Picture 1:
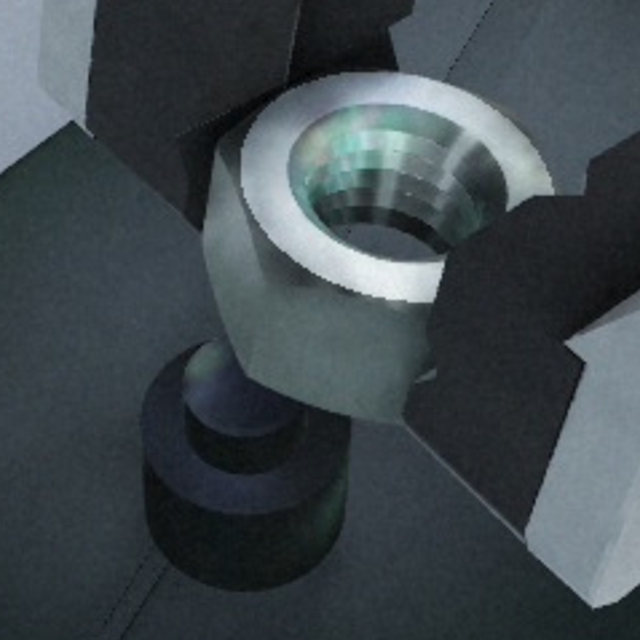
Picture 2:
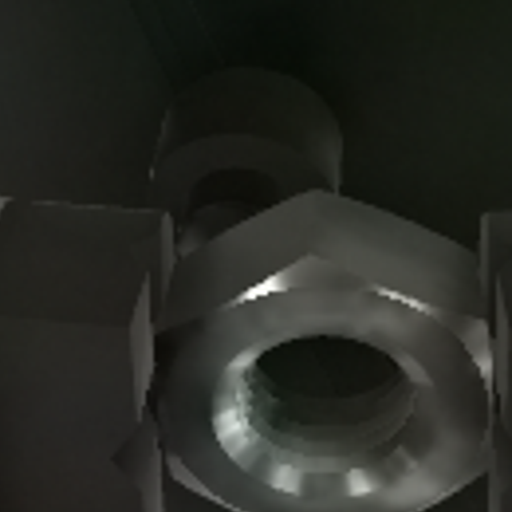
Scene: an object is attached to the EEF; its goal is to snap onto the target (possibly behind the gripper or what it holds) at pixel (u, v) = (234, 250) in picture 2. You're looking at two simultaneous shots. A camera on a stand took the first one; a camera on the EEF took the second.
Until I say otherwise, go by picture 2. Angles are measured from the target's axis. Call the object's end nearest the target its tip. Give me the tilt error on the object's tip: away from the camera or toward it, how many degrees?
Away from the camera, 8°

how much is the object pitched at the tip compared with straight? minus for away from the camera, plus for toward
-8°

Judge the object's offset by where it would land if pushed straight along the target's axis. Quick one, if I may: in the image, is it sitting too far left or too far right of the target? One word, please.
right

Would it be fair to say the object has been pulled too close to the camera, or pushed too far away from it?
pulled

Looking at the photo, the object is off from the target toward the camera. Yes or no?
Yes

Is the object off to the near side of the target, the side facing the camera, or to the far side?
near
